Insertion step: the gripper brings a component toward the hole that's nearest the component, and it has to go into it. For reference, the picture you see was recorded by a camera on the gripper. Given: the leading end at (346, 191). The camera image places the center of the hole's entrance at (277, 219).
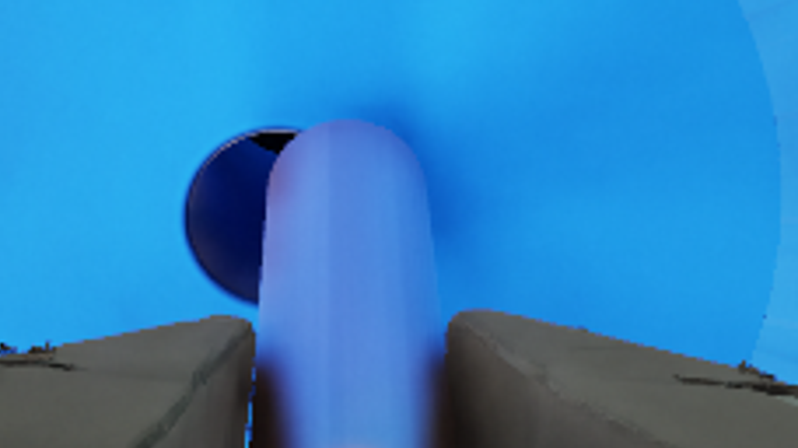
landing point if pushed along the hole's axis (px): (346, 185)
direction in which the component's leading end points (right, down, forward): [0.09, -0.37, 0.93]

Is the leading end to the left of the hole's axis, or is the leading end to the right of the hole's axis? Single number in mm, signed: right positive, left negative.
5.1

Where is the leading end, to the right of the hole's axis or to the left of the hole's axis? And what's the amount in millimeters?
right, 5.1 mm
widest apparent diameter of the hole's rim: 178 px
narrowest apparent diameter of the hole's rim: 170 px

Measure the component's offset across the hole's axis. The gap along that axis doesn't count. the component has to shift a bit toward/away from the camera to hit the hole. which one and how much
away, 3.3 mm

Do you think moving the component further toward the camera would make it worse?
Yes
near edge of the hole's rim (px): (284, 133)
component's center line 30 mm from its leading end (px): (350, 365)
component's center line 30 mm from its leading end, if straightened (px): (342, 320)

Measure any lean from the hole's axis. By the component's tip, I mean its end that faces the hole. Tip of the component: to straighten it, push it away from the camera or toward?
Away

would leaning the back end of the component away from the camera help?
no

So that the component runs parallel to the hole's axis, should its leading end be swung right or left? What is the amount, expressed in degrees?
right, 1°
